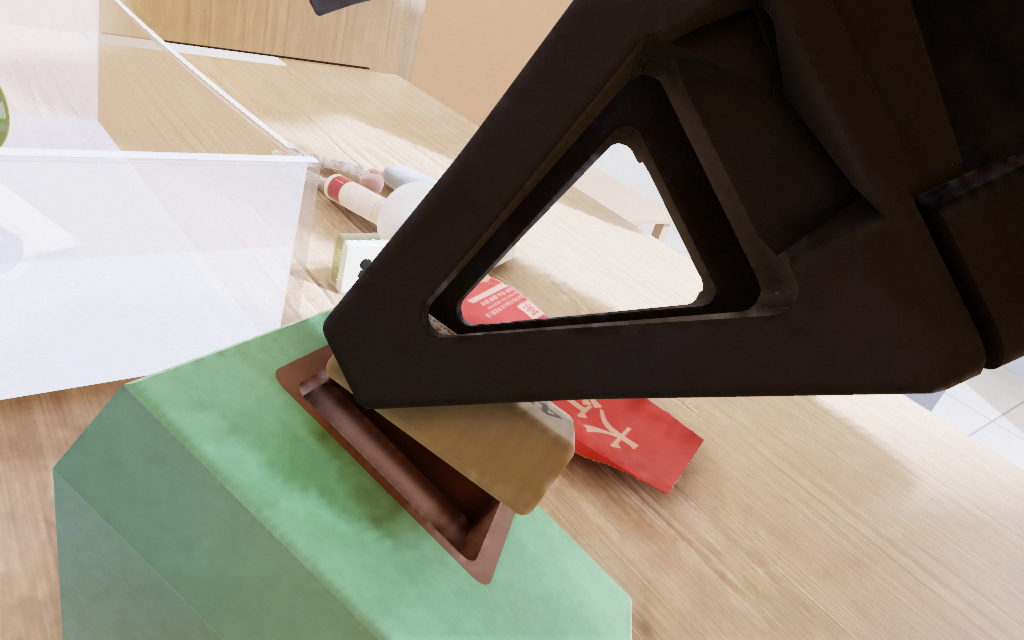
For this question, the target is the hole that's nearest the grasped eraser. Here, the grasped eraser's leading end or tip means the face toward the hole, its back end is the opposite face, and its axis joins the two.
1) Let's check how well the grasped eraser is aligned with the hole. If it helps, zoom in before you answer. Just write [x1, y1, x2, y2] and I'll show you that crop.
[140, 170, 610, 640]
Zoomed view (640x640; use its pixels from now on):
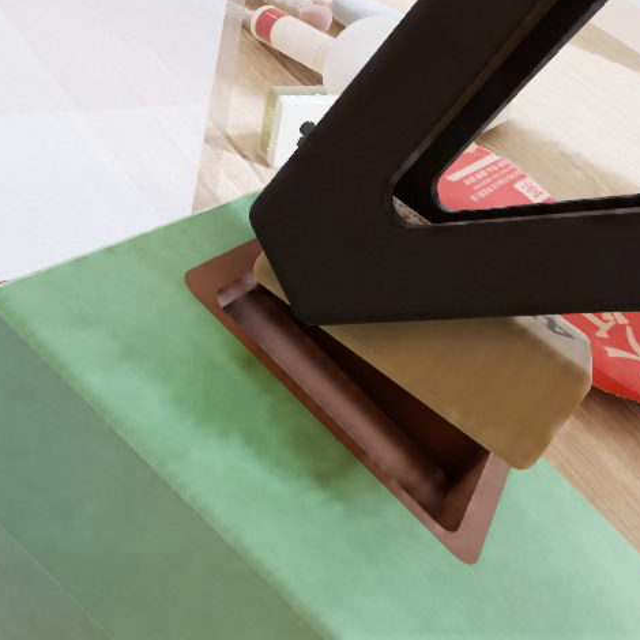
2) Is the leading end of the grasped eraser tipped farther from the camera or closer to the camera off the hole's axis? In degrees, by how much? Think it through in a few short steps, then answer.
If it were straight, the grasped eraser would be seen about 66° from end-on
It's seen about 74° from end-on
Its back end leans 74 - 66 = 8° farther from the camera, so its leading end points closer to the camera
Answer: Closer, 8°
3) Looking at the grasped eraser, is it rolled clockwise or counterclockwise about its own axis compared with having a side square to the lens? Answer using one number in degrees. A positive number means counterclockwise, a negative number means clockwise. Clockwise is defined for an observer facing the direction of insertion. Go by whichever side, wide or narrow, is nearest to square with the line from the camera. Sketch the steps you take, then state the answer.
Across its leading end, its midline runs from x=277, y=263 to x=531, y=448
Square to the camera, that would run from x=275, y=264 to x=531, y=446
So it's rolled about 2° clockwise
Answer: -2
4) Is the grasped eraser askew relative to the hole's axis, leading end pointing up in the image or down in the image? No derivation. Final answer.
Down
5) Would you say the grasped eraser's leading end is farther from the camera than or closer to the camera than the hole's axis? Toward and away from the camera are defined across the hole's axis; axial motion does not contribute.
Closer
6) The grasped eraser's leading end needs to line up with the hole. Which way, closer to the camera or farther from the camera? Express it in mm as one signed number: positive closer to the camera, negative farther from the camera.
-2.7
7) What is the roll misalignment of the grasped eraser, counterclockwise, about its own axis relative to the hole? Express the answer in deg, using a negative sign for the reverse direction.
-1
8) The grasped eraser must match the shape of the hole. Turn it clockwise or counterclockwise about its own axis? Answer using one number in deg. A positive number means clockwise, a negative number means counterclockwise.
-1
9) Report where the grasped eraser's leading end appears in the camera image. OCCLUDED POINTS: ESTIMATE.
x=403, y=355
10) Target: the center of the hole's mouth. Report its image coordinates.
x=365, y=378
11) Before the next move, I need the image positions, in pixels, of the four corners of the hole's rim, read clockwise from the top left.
x=208, y=294, x=294, y=247, x=493, y=446, x=454, y=539
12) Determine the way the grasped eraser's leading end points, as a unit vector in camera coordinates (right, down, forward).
[-0.58, 0.81, 0.08]
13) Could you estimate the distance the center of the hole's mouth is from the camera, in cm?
12.4 cm
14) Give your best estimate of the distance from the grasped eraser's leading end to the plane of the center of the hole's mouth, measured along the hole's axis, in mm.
7.2 mm
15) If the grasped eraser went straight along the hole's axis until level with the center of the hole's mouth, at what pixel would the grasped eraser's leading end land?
x=365, y=392
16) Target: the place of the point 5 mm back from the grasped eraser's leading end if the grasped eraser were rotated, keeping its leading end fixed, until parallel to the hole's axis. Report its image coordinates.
x=430, y=328
